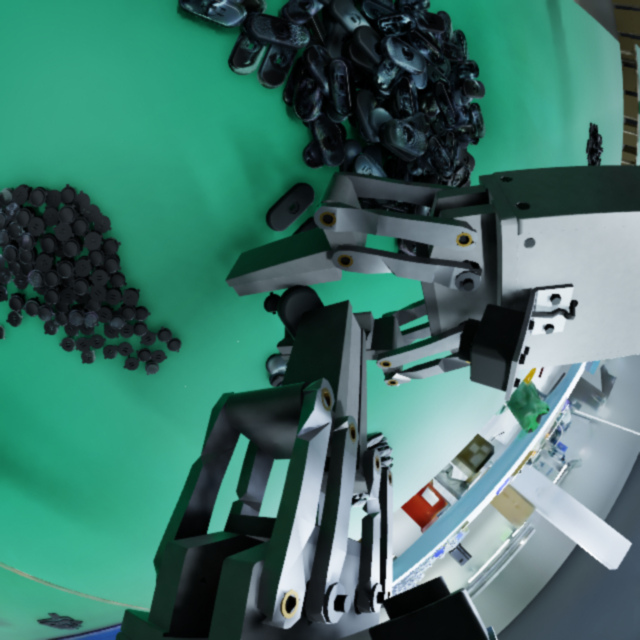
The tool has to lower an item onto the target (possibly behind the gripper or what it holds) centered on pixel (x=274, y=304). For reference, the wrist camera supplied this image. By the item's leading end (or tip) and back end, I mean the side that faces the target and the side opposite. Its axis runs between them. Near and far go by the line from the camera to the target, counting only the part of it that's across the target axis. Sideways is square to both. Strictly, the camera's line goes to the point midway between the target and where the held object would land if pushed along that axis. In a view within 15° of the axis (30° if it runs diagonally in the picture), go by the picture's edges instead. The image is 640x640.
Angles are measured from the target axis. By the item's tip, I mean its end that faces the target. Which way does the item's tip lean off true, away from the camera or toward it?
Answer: Away

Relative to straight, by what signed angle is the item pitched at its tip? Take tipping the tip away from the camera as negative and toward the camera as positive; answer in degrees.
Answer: -5°

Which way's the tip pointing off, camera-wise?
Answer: Away from the camera.

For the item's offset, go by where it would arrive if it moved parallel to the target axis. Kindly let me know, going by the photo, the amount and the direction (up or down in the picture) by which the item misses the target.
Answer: Up, 4 mm
